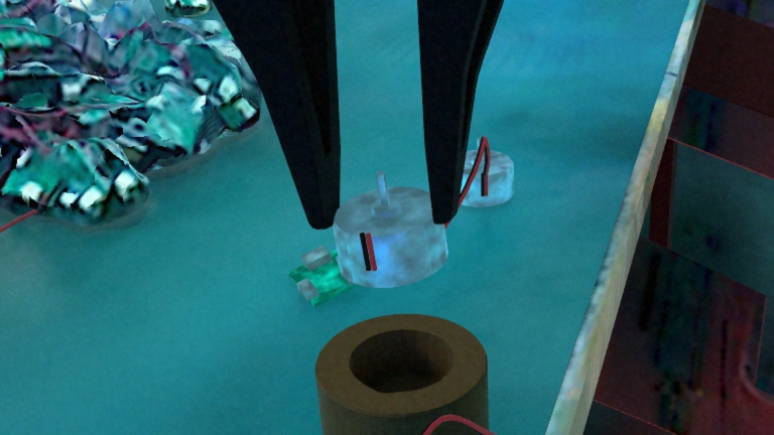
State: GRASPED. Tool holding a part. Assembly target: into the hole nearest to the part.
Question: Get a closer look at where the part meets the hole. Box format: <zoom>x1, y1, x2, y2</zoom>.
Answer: <zoom>240, 100, 570, 430</zoom>
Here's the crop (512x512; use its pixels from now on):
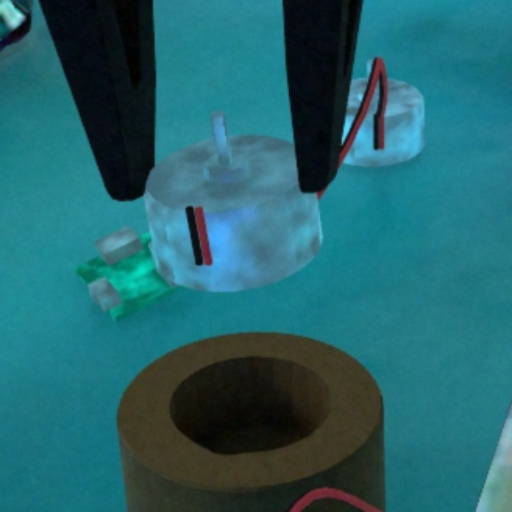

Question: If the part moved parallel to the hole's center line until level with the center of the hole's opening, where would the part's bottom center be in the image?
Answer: (249, 405)

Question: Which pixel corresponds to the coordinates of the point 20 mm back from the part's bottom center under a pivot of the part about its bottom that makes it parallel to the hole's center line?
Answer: (229, 119)

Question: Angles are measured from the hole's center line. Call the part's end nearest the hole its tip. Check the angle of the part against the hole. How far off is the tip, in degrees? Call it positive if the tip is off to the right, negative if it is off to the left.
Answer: +4°

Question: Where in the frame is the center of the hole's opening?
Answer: (249, 403)

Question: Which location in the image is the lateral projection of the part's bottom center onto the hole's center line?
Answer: (238, 244)

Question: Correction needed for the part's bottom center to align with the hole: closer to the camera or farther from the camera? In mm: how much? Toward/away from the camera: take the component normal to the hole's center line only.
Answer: 0 mm

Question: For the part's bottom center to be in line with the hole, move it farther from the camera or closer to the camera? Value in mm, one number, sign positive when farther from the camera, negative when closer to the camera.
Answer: 0

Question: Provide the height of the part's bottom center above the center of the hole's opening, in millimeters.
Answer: 28 mm

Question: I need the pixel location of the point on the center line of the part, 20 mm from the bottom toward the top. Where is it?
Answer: (218, 120)

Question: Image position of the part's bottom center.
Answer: (238, 246)

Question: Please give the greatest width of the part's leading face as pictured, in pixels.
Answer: 168 px

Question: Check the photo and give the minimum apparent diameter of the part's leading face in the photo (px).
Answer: 84 px

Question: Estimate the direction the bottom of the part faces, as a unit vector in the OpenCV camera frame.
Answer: [0.14, 0.87, 0.47]
